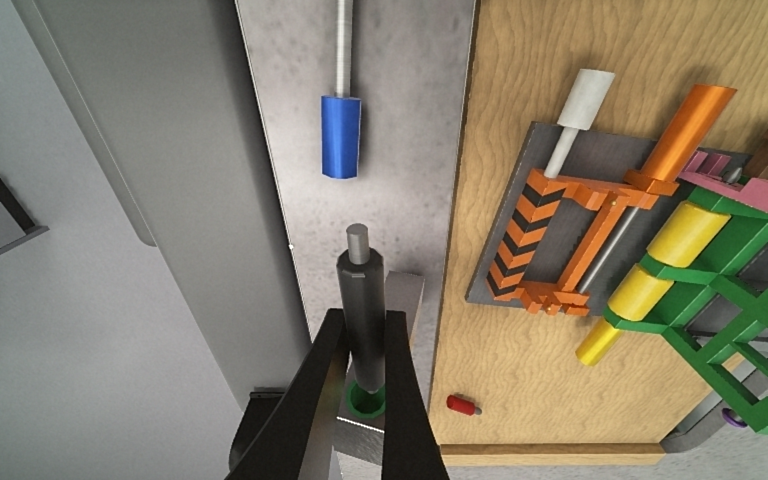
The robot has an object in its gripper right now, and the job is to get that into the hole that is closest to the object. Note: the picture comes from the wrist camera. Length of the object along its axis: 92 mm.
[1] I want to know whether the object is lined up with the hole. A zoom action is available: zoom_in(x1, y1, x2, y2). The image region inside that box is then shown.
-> zoom_in(260, 300, 440, 480)
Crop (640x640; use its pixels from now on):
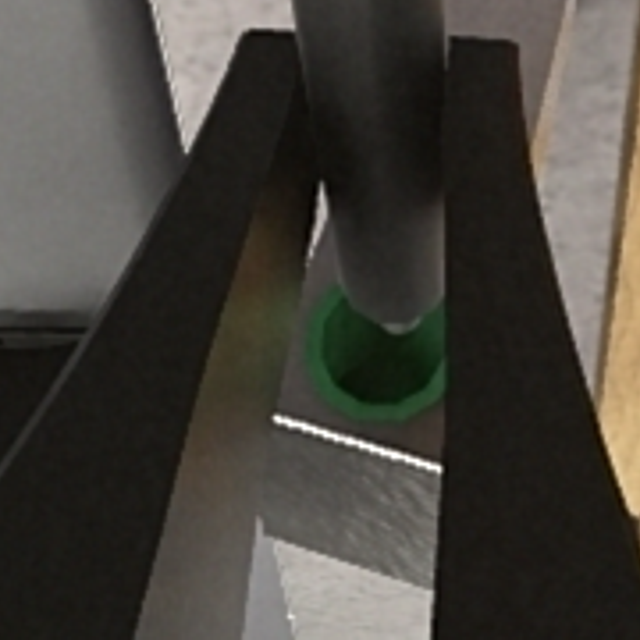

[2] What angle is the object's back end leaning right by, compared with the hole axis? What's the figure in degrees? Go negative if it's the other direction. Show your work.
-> Leading end at (400, 310)
50 mm back along its center line: (377, 80)
If it were straight, that would be at (403, 39)
The difference has a component of 26.2 px left
At about 9.62 px/mm, that's 26.2 / 9.62 = 2.7 mm
Its back end leans asin(2.7 / 50) = 3° that way, so its leading end points right
Final answer: -3

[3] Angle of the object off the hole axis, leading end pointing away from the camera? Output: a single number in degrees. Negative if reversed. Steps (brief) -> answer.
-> If it were straight, the object would be seen about 31° from end-on
It's seen about 25° from end-on
Its back end leans 31 - 25 = 6° towards the camera, so its leading end points away from the camera
Final answer: 6

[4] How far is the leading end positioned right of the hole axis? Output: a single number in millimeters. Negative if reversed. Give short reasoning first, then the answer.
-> Leading end at (400, 310), hole at (382, 340)
Gap along the axis ≈ 8.0 mm
Pushed straight in, it lands at (399, 344)
Its miss has a component of 16.8 px right
Scale that way ≈ 7.34 px/mm
Offset = 16.8 / 7.34 = 2.3 mm
Final answer: 2.3

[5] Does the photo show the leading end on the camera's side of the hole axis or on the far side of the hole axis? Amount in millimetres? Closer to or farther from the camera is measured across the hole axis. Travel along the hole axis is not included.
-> 0.6 mm to the camera's side

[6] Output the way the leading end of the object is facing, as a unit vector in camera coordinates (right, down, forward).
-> [0.02, 0.79, 0.62]

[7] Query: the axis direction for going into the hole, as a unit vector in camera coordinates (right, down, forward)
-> [-0.03, 0.85, 0.53]

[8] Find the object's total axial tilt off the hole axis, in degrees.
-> 7
